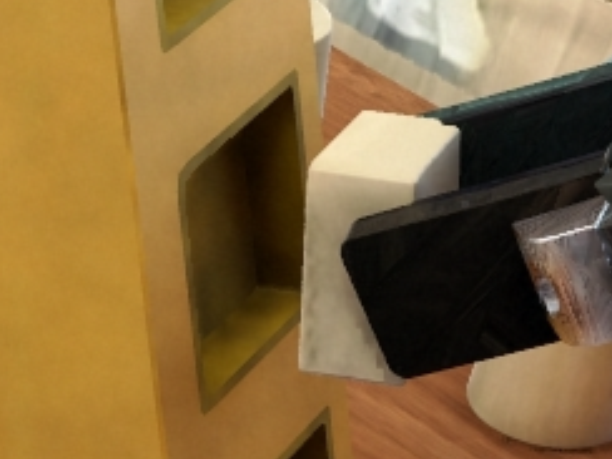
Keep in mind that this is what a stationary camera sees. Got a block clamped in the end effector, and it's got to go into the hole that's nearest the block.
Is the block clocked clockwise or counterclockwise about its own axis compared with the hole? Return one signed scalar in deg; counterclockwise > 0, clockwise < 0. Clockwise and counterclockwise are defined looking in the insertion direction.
-10

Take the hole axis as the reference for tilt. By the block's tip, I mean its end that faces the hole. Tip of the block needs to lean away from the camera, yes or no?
Yes

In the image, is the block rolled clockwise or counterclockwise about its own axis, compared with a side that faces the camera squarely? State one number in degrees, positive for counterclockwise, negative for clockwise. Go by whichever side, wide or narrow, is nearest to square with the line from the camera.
18

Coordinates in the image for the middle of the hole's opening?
(250, 240)

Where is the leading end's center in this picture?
(329, 238)

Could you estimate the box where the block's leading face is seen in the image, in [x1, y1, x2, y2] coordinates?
[296, 108, 361, 374]

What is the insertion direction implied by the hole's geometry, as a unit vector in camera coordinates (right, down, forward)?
[-0.87, -0.09, 0.48]

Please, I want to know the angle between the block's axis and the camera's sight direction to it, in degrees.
77°

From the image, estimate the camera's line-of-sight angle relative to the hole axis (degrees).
64°

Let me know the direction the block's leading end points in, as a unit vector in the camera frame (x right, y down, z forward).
[-0.95, -0.10, 0.30]

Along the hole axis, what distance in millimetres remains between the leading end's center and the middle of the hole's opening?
13 mm

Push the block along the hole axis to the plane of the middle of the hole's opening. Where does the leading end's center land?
(243, 228)
